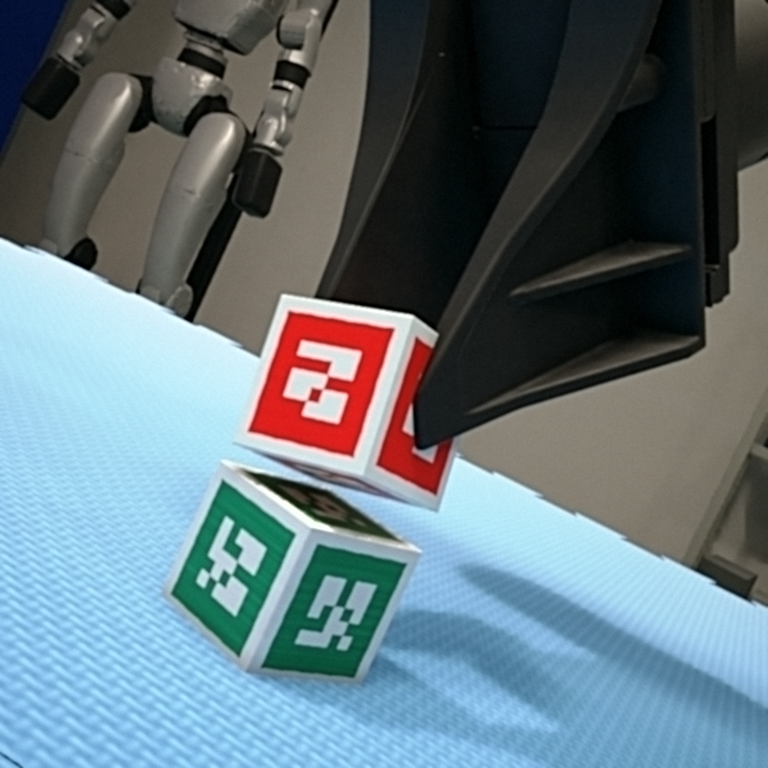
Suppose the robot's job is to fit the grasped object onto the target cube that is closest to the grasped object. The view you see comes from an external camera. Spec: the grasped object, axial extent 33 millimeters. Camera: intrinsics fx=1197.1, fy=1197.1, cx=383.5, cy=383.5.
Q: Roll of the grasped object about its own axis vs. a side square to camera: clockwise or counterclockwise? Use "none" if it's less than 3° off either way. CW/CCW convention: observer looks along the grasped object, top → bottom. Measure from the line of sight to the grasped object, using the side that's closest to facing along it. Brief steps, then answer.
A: Across its bottom, its midline runs from (275, 463) to (402, 496)
Square to the camera, that would run from (261, 455) to (411, 503)
So it's rolled about 34° clockwise
Final answer: clockwise
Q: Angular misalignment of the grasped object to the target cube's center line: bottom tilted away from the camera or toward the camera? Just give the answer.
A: toward
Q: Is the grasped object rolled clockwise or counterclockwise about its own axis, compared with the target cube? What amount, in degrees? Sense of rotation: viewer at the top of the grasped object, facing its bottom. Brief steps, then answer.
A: Across its bottom, its midline runs from (275, 463) to (402, 496)
Matched to the target cube, that would run from (284, 467) to (393, 492)
So it's rolled about 11° counterclockwise
Final answer: counterclockwise, 11°
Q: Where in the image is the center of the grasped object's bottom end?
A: (336, 479)
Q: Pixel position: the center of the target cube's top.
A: (322, 505)
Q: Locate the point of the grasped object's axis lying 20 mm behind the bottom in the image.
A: (365, 388)
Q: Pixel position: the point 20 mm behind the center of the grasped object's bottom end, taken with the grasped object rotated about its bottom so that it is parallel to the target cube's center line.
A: (376, 391)
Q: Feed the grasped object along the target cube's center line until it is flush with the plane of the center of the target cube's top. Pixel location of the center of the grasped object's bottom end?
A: (324, 506)
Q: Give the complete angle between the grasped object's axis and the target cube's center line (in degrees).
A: 15°
